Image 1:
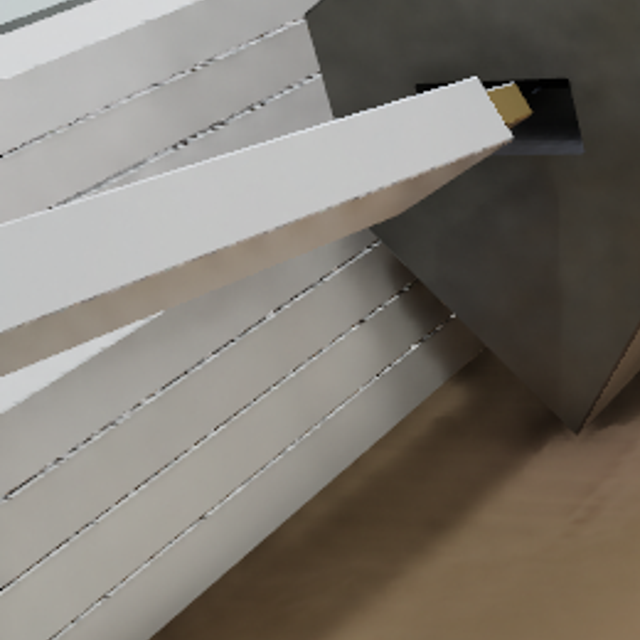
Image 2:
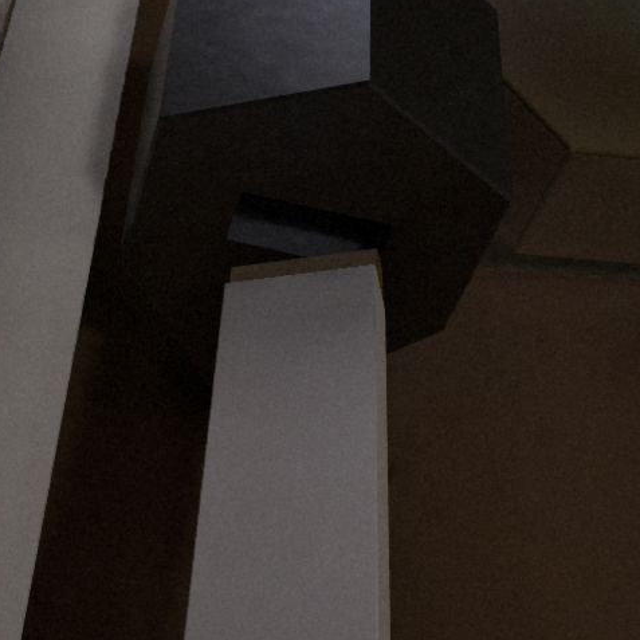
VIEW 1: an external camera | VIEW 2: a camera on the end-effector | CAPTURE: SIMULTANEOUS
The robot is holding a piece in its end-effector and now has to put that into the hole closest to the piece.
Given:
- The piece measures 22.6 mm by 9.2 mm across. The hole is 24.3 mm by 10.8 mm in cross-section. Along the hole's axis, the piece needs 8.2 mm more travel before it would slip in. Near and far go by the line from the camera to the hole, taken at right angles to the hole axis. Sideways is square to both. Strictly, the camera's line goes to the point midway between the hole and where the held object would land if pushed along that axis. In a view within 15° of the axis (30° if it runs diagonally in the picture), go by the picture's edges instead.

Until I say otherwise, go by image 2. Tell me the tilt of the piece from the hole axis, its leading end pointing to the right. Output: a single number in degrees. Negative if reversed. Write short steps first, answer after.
Leading end at [306, 269]
50 mm back along its center line: [293, 518]
If it were straight, that would be at [292, 551]
The difference has a component of 0.2 px to the left
At about 7.87 px/mm, that's 0.2 / 7.87 = 0.0 mm
Its back end leans asin(0.0 / 50) = 0° that way
So: 0
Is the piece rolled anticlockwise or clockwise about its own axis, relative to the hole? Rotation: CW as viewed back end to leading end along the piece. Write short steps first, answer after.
Across its leading end, its midline runs from [233, 278] to [379, 259]
Matched to the hole, that would run from [234, 251] to [377, 286]
So it's rolled about 27° anticlockwise
So: Anticlockwise
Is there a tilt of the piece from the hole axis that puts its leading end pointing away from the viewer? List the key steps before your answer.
Leading end at [306, 269]
50 mm back along its center line: [293, 518]
If it were straight, that would be at [292, 551]
The difference has a component of 30.3 px toward the viewer
At about 4.46 px/mm, that's 30.3 / 4.46 = 6.8 mm
Its back end leans asin(6.8 / 50) = 8° that way, so its leading end points away from the viewer
So: Yes
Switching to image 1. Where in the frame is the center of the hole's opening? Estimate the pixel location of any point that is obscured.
[499, 118]
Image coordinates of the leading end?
[466, 136]
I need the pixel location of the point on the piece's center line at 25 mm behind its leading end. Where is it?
[345, 180]
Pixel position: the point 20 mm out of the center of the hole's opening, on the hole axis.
[419, 169]
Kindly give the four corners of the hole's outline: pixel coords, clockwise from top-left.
[414, 83], [568, 78], [585, 153], [433, 156]
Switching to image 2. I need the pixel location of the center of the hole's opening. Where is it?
[309, 232]
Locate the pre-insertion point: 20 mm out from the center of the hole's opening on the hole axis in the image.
[304, 329]
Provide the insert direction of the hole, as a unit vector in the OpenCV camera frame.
[0.08, -0.69, 0.72]
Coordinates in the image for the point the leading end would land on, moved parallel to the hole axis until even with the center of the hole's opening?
[308, 230]
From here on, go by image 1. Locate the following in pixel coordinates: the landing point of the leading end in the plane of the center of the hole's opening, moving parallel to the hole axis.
[497, 116]
